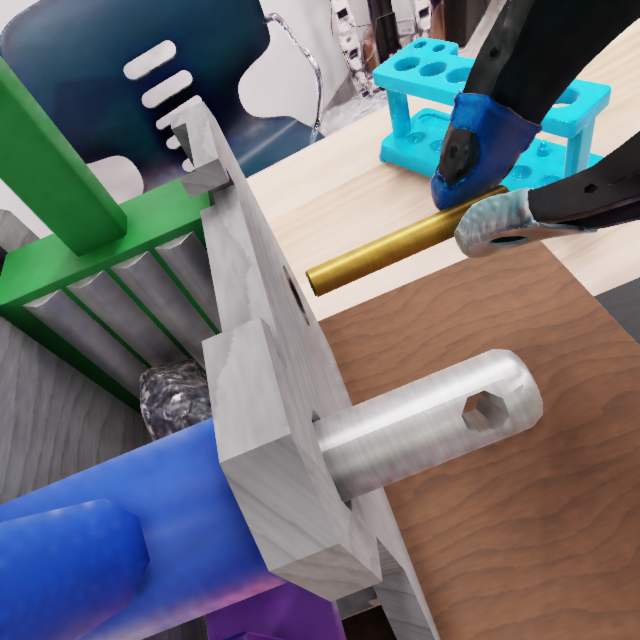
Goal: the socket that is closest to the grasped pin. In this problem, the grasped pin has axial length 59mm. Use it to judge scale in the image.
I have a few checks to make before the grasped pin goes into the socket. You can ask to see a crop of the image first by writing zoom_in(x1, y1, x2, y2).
zoom_in(260, 160, 440, 340)
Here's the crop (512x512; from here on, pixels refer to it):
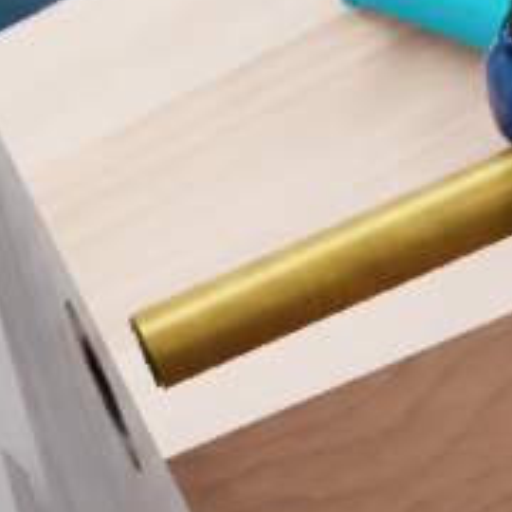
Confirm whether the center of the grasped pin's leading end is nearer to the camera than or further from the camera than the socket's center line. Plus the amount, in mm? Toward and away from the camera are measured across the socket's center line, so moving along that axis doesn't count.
Hard to tell from this view: probably between 4 mm nearer and 10 mm further. A closer look or another angle would help.
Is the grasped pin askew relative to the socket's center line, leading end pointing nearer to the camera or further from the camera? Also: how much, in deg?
4° nearer
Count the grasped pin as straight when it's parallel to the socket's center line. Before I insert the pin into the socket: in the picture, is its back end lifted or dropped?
Lifted
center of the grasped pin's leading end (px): (142, 354)
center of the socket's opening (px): (101, 386)
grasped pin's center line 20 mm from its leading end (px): (331, 270)
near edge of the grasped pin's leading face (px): (143, 353)
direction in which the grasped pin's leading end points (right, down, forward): [-0.91, 0.41, -0.02]
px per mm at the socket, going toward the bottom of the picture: 10.4
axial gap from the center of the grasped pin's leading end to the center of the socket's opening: 5 mm
